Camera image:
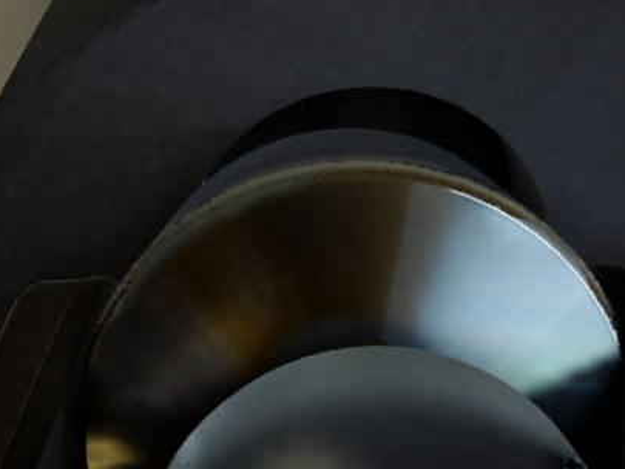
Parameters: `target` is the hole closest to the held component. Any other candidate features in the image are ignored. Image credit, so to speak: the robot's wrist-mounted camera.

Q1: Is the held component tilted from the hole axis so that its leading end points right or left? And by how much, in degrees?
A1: 2 degrees left
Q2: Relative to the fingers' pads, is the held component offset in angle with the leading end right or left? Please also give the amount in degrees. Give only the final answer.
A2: 2 degrees left
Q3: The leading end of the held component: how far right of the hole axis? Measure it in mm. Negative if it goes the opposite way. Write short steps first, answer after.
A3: Leading end at (347, 332), hole at (367, 265)
Gap along the axis ≈ 11.5 mm
Pushed straight in, it lands at (342, 272)
Its miss has a component of 25.2 px left
Scale that way ≈ 9.93 px/mm
Offset = 25.2 / 9.93 = 2.5 mm
So: -2.5
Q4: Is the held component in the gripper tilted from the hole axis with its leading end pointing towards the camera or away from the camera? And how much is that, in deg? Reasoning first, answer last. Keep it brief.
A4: If it were straight, the held component would be seen about 31° from end-on
It's seen about 21° from end-on
Its back end leans 31 - 21 = 10° towards the camera, so its leading end points away from the camera
So: 10 degrees away
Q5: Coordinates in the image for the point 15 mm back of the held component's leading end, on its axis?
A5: (358, 413)
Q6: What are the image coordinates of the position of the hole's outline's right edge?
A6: (550, 245)
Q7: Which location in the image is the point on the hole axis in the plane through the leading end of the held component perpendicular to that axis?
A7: (376, 325)
